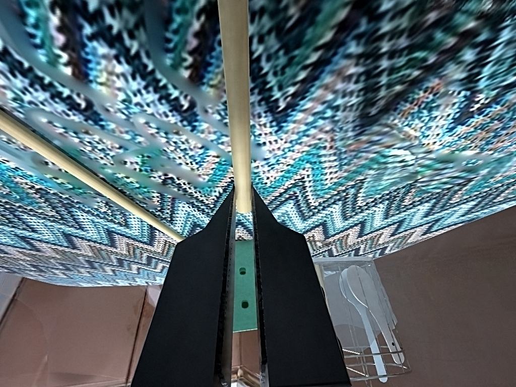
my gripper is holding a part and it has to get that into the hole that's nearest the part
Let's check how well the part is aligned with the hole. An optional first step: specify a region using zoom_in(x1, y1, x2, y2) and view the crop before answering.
zoom_in(160, 150, 330, 320)
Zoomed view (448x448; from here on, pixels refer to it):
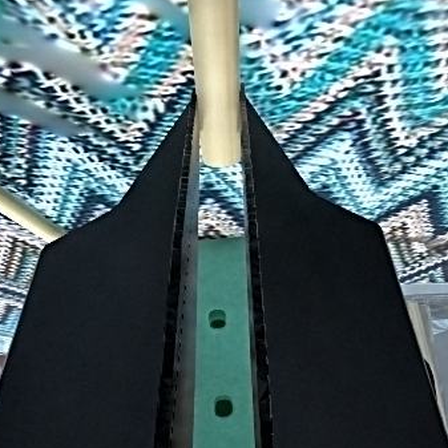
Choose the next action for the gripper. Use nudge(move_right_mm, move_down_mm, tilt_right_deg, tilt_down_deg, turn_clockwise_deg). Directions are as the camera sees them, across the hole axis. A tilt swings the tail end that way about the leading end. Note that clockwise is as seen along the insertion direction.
nudge(-3.8, -6.2, 2, 16, 0)
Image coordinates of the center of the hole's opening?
x=217, y=318
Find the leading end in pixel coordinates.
x=221, y=157
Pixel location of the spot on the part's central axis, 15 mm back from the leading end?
x=217, y=82
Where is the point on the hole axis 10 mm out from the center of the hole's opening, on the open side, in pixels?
x=216, y=313
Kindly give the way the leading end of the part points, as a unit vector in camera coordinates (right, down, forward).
[-0.01, 0.74, 0.67]
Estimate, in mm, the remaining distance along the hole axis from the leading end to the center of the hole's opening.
Unclear from nearly end-on: about 142 to 166 mm. A look from the side would help.
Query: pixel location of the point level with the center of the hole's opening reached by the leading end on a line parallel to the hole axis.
x=226, y=335
